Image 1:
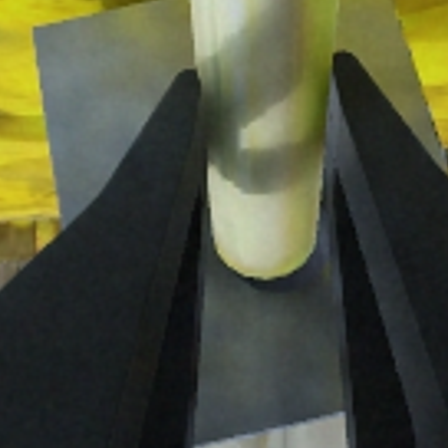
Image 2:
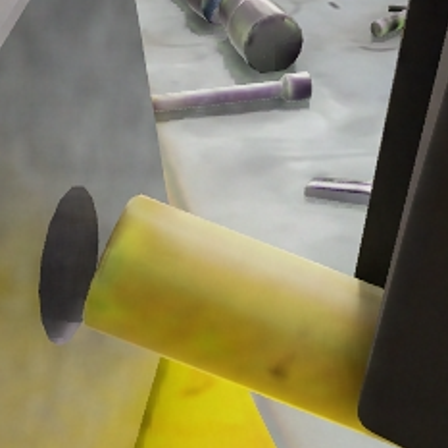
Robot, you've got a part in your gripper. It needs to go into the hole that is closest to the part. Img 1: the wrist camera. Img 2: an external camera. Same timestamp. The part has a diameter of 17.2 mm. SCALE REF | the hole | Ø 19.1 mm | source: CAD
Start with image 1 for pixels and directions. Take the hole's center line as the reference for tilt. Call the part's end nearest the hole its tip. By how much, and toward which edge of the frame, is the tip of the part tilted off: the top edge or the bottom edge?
18° toward the bottom edge
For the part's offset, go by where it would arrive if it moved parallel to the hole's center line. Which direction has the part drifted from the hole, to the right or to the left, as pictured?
It has drifted to the left.
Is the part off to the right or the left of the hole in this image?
The left
